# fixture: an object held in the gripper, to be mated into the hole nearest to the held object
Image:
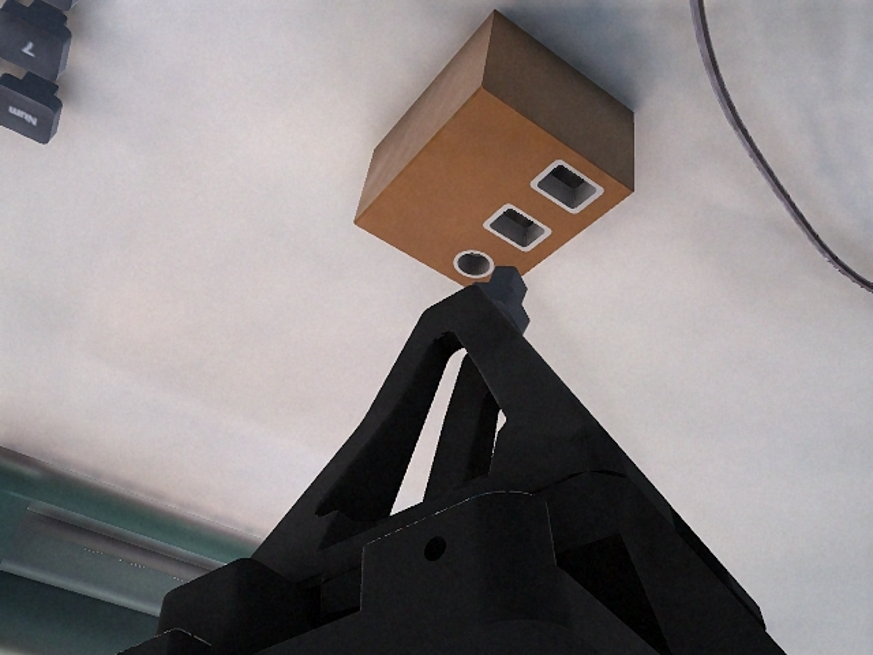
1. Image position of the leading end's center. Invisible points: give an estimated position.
(511, 278)

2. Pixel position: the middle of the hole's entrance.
(517, 228)

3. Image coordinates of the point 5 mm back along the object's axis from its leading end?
(504, 295)

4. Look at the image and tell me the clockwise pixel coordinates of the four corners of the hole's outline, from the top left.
(487, 226), (509, 207), (547, 230), (524, 248)

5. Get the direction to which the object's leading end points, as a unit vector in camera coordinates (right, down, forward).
[0.36, -0.80, 0.47]

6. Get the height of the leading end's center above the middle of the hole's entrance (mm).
20

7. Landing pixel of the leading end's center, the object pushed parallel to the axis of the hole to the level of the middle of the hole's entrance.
(518, 215)

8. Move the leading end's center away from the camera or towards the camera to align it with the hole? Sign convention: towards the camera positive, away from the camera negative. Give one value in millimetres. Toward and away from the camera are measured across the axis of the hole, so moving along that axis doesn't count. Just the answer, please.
-5

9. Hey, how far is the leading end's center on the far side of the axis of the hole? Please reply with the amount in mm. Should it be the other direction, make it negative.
-5

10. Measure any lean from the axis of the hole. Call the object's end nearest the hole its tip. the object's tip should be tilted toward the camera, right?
no

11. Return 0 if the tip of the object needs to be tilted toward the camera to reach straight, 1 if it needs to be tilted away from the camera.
1

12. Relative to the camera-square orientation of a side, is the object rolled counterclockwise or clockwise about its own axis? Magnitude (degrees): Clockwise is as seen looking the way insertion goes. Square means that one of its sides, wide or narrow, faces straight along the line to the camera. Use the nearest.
34 degrees counterclockwise

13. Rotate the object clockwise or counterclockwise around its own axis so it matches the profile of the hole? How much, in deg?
31 degrees counterclockwise

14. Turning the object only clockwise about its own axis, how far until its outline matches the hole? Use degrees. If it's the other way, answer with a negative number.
-31

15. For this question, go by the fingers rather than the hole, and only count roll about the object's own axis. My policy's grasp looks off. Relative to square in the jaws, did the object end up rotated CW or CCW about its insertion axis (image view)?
CW

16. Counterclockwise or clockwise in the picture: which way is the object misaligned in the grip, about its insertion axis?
clockwise

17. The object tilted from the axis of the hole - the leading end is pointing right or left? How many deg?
13 degrees right

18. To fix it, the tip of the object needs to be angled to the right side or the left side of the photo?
It needs to be angled to the left side.
